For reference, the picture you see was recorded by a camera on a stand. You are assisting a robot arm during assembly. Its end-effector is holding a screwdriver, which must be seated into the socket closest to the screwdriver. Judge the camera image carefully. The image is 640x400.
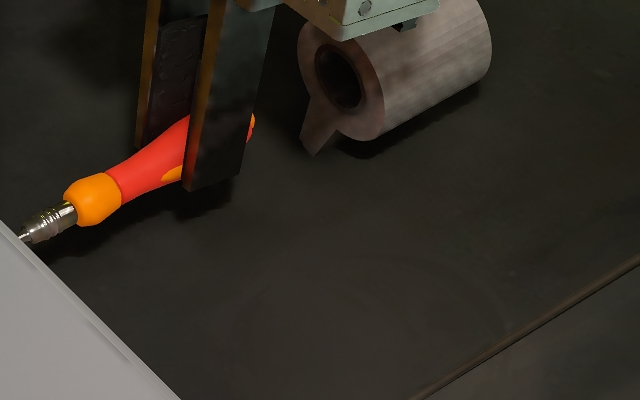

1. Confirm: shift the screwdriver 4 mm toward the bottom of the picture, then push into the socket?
Yes. It's already straight, so go ahead.
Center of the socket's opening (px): (340, 80)
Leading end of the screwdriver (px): (250, 114)
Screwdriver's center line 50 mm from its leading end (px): (141, 173)
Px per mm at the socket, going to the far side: 1.4
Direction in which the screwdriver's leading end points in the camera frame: [0.76, -0.44, 0.48]
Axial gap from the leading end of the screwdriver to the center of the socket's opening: 41 mm
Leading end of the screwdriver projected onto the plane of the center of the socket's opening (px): (334, 70)
